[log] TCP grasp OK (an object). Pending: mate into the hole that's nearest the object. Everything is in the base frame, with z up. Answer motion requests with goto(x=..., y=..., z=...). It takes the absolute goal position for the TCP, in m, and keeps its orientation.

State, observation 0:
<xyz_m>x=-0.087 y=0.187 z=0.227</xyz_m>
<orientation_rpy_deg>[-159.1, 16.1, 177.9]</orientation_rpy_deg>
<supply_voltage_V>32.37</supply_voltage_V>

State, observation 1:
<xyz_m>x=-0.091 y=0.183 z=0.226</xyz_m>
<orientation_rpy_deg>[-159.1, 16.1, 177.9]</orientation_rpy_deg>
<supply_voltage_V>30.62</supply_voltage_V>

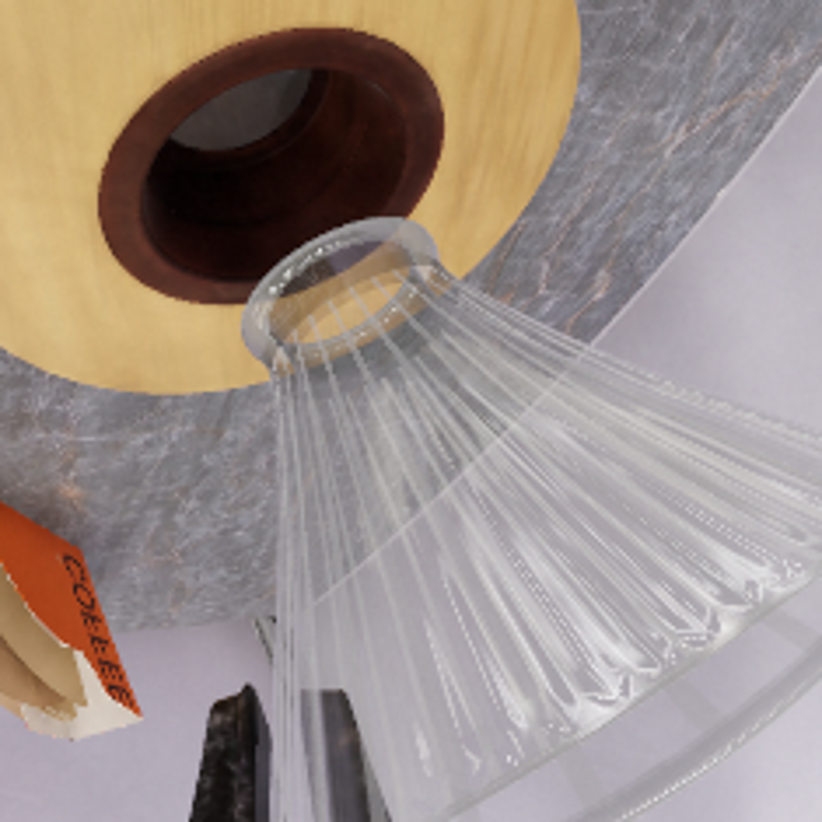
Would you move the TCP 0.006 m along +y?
goto(x=-0.091, y=0.189, z=0.226)
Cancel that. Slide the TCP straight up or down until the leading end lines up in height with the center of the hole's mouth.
goto(x=-0.091, y=0.183, z=0.205)
